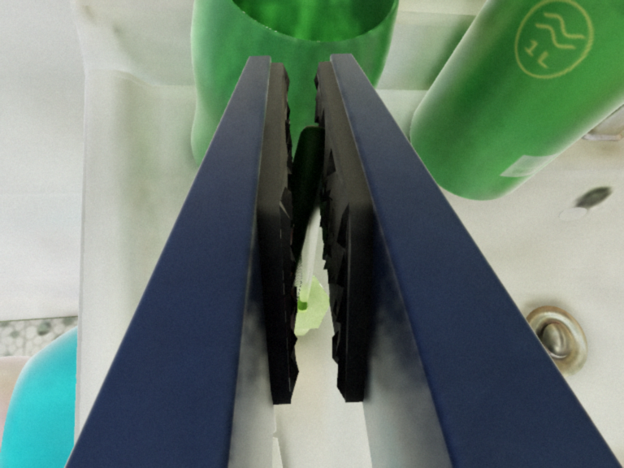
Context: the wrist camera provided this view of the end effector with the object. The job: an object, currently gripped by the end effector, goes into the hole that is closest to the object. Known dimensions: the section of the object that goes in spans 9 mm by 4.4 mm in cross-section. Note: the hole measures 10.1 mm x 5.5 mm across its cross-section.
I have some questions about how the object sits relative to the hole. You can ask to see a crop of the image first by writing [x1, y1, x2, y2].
[260, 260, 360, 360]
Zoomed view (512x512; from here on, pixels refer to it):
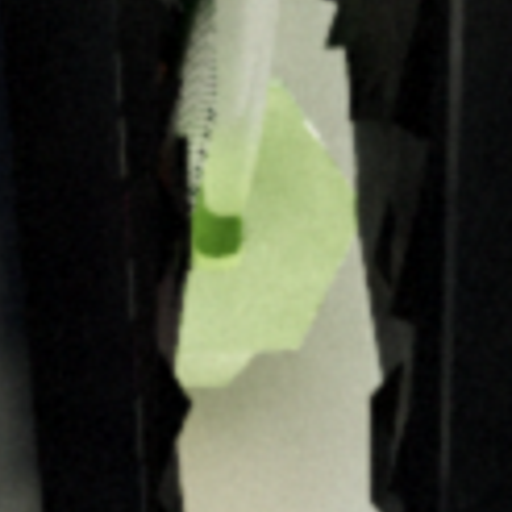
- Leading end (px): (231, 174)
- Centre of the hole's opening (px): (215, 222)
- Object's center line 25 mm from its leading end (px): (232, 148)
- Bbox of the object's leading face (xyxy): [204, 130, 258, 217]
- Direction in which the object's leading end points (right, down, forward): [-0.02, 0.21, 0.98]
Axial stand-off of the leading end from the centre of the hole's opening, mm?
Can't tell exactly when looking along the axis: probably 0 to 23 mm. A side view would settle it.
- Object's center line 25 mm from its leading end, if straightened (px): (230, 191)
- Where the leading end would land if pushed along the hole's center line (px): (231, 173)
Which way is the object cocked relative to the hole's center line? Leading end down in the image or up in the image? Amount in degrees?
9° down
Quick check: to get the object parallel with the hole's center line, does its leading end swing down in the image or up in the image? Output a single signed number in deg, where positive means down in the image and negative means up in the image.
-9
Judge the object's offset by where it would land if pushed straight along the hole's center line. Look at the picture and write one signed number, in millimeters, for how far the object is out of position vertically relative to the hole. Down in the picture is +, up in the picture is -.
-5.0 mm
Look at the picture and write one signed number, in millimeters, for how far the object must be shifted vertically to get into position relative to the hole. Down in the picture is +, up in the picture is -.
+5.0 mm
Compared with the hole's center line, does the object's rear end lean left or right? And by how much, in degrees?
0°
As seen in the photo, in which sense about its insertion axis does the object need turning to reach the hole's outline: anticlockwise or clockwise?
anticlockwise
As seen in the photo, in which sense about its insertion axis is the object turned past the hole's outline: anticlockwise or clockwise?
clockwise
